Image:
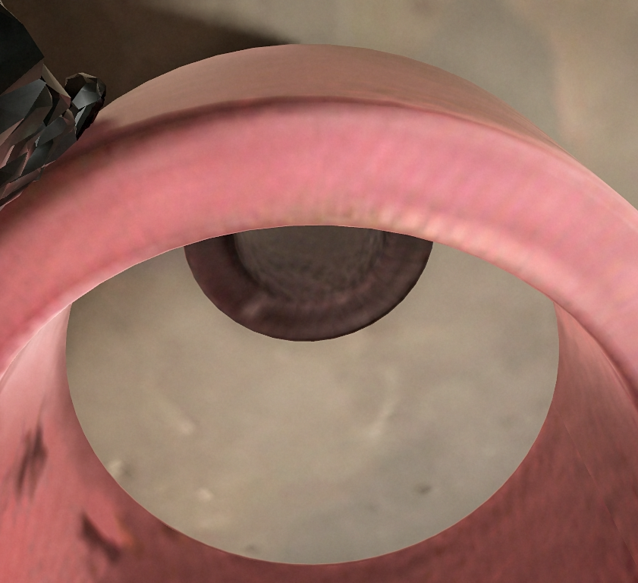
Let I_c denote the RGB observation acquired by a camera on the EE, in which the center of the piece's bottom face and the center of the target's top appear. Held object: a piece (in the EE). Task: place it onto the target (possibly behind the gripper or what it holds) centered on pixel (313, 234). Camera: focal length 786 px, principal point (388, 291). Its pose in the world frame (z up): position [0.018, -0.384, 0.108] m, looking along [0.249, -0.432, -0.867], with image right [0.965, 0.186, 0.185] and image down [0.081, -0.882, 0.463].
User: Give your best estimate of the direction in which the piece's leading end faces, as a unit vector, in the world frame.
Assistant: [0.12, -0.05, -0.99]
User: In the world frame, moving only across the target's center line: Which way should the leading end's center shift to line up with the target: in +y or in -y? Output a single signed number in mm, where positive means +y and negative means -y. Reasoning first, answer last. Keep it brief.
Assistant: Move right ≈ 2.6 mm, along [0.94, 0.33, 0.00]
Move away from the camera ≈ -14.2 mm, along [0.33, -0.94, 0.00]
y: 2.6 × 0.33 + -14.2 × -0.94 = 14.2 mm
Final answer: 14.2
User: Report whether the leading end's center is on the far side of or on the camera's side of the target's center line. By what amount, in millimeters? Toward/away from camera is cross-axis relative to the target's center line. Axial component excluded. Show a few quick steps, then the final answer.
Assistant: Leading end at (319, 371), target at (313, 234)
Gap along the axis ≈ 4.9 mm
Pushed straight on, it lands at (314, 348)
Its miss has a component of 111.3 px away from the camera
Scale that way ≈ 7.85 px/mm
Offset = 111.3 / 7.85 = 14.2 mm
Final answer: Far side, 14.2 mm
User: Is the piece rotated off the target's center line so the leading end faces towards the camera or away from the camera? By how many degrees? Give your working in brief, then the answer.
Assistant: If it were straight, the piece would be seen about 34° from end-on
It's seen about 30° from end-on
Its tail end leans 34 - 30 = 4° towards the camera, so its leading end points away from the camera
Final answer: Away, 4 deg
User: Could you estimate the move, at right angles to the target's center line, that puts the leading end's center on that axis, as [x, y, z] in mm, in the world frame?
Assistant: [-2.2, 14.2, 0.0]
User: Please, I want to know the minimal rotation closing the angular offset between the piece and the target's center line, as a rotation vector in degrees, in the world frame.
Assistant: [3, 7, 0]
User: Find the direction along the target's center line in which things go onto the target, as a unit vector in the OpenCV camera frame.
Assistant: [-0.18, -0.46, 0.87]
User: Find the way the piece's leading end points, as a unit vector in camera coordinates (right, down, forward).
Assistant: [-0.08, -0.40, 0.91]
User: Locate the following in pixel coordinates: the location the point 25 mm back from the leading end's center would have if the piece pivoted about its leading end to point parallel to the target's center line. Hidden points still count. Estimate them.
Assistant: (351, 537)
